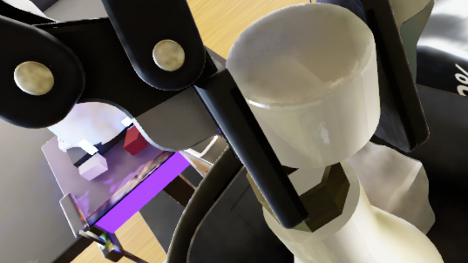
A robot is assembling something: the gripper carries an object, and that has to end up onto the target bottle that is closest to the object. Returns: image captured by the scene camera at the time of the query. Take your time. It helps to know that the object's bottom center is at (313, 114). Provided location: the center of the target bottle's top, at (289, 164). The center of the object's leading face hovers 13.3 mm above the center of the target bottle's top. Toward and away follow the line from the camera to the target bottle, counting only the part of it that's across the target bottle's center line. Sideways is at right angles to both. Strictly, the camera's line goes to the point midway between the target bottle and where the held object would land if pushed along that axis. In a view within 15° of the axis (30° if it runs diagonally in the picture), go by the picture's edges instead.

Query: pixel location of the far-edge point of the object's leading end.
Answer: (290, 75)
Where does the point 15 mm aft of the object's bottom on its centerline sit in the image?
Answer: (301, 66)
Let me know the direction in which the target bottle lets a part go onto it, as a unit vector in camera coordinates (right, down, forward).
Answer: [0.32, 0.52, 0.79]
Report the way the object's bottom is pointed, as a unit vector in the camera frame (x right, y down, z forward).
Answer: [0.19, 0.53, 0.82]
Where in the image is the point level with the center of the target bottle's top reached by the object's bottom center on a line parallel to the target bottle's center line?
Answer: (329, 146)
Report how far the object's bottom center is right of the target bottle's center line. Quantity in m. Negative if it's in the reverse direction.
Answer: 0.011
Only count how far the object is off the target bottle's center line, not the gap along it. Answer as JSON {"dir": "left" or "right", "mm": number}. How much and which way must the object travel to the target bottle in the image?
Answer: {"dir": "left", "mm": 11}
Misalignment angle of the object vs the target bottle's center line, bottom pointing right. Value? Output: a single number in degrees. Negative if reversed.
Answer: -7
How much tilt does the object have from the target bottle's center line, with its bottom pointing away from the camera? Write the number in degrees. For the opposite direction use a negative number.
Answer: 3
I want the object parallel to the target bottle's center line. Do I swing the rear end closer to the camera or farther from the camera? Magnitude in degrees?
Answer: farther, 3 degrees
